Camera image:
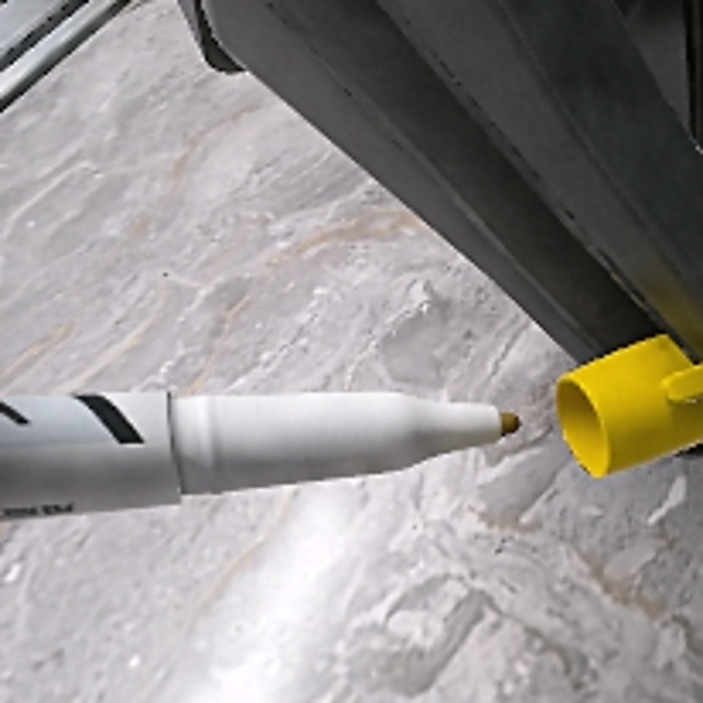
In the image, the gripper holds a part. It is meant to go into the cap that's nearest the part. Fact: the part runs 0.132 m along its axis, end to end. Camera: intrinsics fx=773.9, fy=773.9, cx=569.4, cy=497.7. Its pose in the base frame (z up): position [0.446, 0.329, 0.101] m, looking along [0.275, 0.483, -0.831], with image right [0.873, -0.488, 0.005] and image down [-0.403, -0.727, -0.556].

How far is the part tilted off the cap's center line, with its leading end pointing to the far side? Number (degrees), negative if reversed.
4
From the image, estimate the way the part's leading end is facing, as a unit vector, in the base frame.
[0.95, -0.17, -0.27]
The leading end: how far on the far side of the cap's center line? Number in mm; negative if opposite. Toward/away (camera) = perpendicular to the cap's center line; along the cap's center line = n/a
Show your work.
Leading end at [520, 422], cap at [580, 427]
Gap along the axis ≈ 3.7 mm
Pushed straight in, it lands at [551, 411]
Its miss has a component of 21.9 px to the far side
Scale that way ≈ 3.53 px/mm
Offset = 21.9 / 3.53 = 6.2 mm
So: 6.2
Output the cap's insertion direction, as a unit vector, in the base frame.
[1.00, 0.00, -0.07]
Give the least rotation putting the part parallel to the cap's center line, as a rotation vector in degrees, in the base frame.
[1, -12, 10]
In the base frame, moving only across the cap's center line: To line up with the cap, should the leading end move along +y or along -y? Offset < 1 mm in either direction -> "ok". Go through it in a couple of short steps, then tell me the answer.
Move toward the bottom of the picture ≈ 2.6 mm, along [-0.04, -0.80, -0.60]
Move to the far side ≈ -6.2 mm, along [-0.06, 0.60, -0.80]
y: 2.6 × -0.8 + -6.2 × 0.6 = -5.8 mm
So: -y
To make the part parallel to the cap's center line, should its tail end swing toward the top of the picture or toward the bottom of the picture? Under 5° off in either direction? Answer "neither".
Down
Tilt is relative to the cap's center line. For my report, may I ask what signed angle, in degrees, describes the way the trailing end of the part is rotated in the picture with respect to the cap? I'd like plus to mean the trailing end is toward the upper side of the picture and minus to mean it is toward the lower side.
+15°
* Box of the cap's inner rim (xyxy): [557, 381, 605, 472]
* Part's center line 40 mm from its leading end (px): [74, 454]
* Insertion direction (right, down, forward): [0.87, -0.36, 0.33]
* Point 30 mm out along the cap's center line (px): [279, 543]
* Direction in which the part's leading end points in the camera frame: [0.91, -0.11, 0.41]
